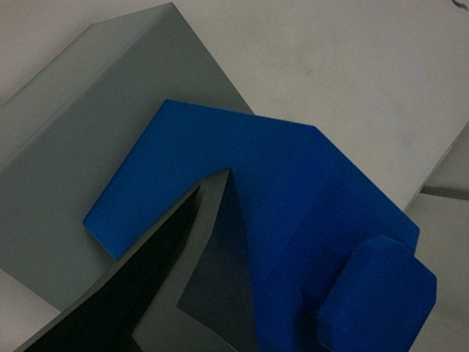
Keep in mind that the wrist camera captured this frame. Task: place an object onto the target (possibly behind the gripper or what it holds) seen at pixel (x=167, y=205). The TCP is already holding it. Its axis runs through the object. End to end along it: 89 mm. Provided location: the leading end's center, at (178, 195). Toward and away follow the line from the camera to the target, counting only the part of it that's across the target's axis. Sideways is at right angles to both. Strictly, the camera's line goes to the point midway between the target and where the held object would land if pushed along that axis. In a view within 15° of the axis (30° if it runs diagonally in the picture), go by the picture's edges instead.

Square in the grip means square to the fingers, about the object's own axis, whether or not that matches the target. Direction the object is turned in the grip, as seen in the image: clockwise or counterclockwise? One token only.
counterclockwise
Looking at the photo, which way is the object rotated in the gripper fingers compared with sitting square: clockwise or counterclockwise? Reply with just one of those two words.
counterclockwise
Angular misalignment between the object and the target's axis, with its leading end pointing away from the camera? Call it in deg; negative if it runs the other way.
1
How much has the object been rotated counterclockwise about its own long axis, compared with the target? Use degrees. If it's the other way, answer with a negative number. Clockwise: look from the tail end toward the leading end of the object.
11
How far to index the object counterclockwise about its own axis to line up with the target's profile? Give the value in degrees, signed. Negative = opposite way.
-11
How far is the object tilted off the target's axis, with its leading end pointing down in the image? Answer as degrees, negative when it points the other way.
-3
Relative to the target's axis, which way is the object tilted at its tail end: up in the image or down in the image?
down
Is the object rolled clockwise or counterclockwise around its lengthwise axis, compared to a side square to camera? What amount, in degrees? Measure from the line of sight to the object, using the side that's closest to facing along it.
clockwise, 4 degrees
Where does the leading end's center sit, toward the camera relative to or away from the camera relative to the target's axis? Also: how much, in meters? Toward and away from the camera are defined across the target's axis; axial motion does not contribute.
away, 0.001 m
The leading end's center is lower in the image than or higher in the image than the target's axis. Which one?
higher
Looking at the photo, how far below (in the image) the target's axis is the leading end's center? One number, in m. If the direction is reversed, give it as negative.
-0.004
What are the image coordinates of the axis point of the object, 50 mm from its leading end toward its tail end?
(265, 244)
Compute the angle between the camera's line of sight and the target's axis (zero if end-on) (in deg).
29 degrees
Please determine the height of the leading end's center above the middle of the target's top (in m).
0.002 m
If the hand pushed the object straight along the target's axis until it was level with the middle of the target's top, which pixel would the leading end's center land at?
(175, 194)
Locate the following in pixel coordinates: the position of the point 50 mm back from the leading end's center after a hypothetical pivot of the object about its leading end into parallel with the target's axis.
(271, 235)
